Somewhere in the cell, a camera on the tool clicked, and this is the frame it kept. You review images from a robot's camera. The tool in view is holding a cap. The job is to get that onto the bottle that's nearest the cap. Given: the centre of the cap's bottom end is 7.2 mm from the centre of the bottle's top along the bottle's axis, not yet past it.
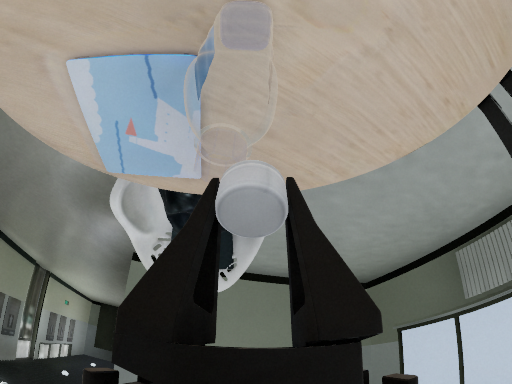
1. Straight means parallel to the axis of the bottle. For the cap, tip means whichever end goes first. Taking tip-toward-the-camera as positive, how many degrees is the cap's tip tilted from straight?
-19.6 degrees
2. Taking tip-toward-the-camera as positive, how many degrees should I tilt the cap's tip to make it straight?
19.6 degrees
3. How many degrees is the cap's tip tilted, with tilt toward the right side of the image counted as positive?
1.9°
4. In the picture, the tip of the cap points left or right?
right
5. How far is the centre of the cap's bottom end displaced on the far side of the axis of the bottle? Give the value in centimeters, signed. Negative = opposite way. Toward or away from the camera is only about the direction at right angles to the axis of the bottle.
0.09
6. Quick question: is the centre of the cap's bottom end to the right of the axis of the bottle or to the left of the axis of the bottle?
Right
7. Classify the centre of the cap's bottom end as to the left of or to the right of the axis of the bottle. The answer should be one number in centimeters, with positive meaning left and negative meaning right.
-1.79
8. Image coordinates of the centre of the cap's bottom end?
(252, 185)
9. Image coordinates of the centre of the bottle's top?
(218, 169)
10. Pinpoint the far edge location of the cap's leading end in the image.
(248, 209)
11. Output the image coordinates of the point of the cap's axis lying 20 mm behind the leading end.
(251, 212)
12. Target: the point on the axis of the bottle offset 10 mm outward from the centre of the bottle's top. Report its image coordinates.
(216, 186)
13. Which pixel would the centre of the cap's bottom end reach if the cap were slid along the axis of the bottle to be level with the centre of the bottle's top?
(253, 174)
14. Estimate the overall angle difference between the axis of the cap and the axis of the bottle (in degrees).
19.7°
